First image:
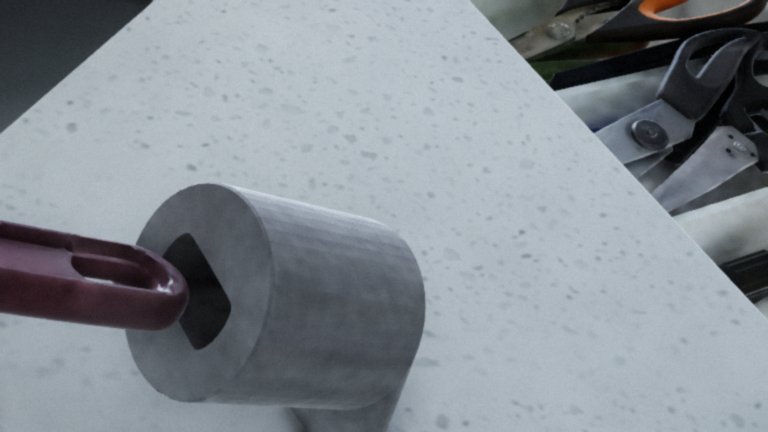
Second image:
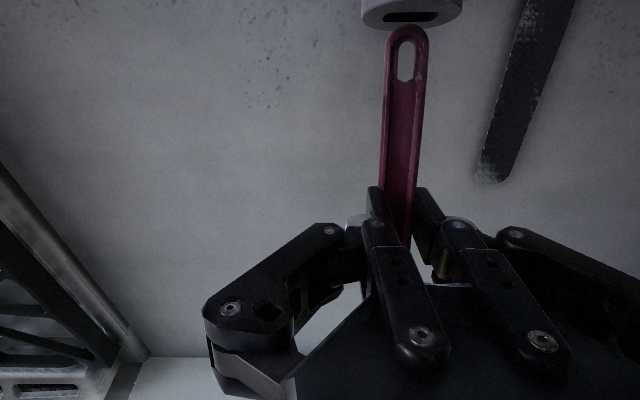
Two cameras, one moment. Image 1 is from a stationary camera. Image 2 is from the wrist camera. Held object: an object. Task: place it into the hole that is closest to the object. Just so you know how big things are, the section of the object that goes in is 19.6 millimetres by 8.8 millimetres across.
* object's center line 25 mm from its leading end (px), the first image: (68, 276)
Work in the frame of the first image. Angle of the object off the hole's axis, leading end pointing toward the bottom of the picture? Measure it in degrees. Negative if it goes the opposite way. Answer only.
1
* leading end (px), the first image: (177, 294)
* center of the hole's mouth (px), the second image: (409, 17)
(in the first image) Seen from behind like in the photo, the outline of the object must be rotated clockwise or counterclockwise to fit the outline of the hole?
clockwise
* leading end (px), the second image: (408, 24)
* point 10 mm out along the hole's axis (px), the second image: (408, 41)
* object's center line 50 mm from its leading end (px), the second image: (401, 137)
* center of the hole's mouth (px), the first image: (192, 290)
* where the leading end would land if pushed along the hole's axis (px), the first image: (187, 295)
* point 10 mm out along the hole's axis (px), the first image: (151, 284)
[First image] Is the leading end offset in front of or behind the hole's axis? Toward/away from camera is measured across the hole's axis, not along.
behind
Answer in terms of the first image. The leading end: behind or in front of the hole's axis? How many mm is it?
behind, 1.2 mm
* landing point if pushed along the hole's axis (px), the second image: (408, 18)
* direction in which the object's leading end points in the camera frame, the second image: [0.02, -0.98, -0.19]
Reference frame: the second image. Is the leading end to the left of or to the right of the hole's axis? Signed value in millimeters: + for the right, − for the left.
-0.5
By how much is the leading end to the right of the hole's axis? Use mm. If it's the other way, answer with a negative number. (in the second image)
-0.5
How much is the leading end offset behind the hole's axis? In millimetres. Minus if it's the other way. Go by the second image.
1.6
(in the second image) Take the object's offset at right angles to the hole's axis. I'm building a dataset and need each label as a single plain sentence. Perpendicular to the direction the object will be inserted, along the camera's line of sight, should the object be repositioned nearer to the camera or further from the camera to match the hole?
It should be repositioned nearer to the camera.
